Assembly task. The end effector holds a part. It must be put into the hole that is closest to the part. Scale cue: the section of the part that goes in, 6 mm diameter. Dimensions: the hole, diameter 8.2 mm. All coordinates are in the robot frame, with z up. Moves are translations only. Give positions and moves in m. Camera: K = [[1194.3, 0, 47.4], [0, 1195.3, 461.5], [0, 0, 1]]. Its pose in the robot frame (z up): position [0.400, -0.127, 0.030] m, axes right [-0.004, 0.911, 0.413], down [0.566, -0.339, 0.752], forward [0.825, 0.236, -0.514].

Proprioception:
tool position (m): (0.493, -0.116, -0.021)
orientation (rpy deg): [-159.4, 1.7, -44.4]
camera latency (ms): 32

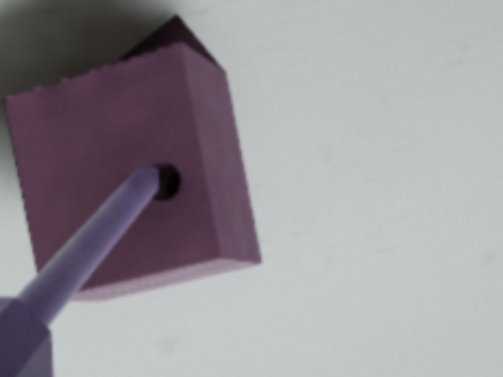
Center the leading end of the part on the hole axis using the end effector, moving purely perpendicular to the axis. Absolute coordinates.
(0.494, -0.116, -0.019)
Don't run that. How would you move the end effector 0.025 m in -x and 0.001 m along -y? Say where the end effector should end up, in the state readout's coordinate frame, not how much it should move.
(0.468, -0.117, -0.021)
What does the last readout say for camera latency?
32 ms
